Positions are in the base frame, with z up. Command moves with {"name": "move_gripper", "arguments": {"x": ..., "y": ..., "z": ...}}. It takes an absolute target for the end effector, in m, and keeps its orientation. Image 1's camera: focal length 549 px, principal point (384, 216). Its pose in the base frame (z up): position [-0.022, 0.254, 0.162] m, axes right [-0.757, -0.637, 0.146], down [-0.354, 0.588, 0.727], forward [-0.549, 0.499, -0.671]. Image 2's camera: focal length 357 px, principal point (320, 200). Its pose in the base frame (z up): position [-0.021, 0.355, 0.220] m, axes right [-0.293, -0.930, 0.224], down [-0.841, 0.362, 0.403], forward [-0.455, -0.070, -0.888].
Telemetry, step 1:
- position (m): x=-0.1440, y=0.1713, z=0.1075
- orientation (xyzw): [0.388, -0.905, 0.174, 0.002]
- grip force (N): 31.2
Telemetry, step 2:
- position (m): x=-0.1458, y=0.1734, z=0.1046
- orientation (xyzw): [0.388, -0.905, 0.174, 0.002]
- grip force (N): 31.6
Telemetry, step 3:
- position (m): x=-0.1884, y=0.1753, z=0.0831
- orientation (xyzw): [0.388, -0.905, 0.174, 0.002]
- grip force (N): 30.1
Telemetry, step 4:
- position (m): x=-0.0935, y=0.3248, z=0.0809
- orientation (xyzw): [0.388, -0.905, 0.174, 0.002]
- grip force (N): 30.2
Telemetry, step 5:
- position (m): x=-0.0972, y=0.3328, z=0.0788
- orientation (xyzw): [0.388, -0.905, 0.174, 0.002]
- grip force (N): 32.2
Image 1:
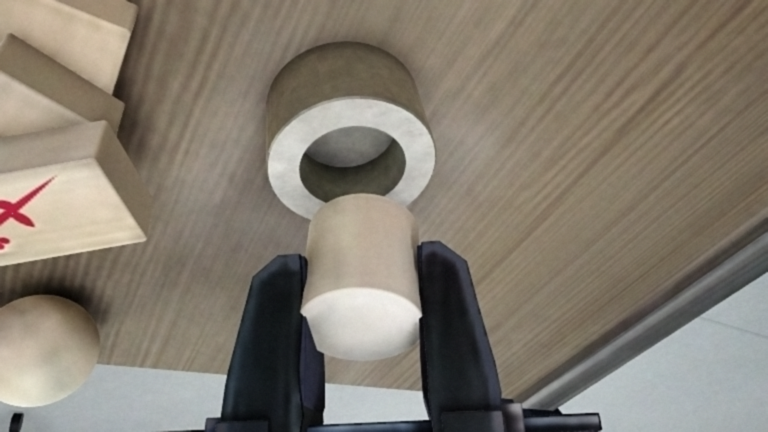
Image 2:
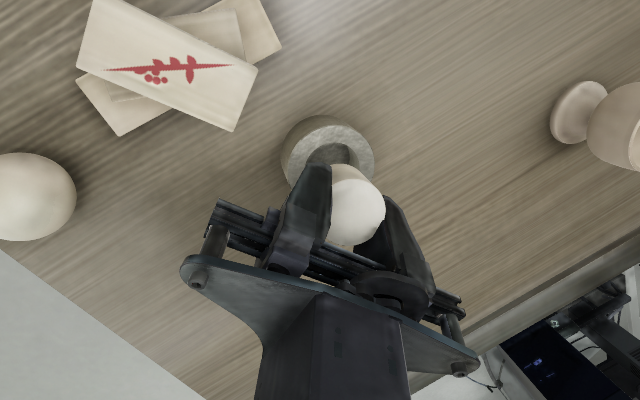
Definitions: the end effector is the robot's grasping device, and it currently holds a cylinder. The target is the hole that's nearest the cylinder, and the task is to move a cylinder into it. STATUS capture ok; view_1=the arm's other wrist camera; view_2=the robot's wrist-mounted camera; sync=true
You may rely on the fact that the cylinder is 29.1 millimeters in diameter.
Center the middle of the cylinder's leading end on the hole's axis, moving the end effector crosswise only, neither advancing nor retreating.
{"name": "move_gripper", "arguments": {"x": -0.0938, "y": 0.3294, "z": 0.0788}}

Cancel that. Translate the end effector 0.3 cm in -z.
{"name": "move_gripper", "arguments": {"x": -0.0972, "y": 0.3328, "z": 0.0758}}

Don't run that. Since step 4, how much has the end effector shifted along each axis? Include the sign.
x=-0.0037, y=0.0080, z=-0.0021
